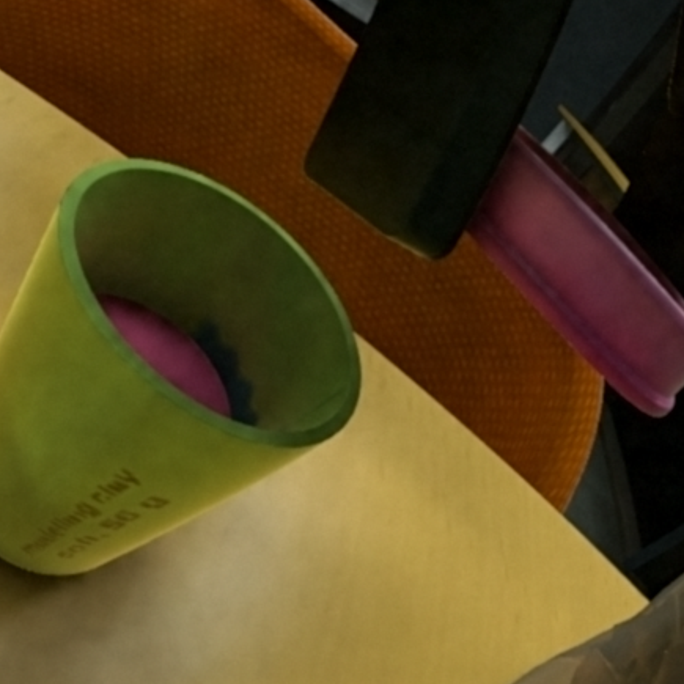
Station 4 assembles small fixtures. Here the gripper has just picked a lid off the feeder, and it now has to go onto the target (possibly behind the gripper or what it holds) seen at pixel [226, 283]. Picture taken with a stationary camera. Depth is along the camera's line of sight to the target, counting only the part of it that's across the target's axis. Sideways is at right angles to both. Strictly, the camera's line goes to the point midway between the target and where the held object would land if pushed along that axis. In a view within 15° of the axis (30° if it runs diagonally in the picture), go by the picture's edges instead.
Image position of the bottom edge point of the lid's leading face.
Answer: (661,395)

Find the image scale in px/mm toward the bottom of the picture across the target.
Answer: 8.1

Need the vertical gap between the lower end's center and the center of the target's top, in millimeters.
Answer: 27

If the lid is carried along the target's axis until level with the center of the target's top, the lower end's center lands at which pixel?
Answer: (397,382)

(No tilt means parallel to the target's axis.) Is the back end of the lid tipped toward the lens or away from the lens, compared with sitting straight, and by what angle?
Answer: Away from the lens, 3°

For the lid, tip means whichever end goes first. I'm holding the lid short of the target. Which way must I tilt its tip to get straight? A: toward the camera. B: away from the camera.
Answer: B

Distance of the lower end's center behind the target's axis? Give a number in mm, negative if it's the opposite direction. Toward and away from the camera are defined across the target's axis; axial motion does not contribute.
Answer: 16
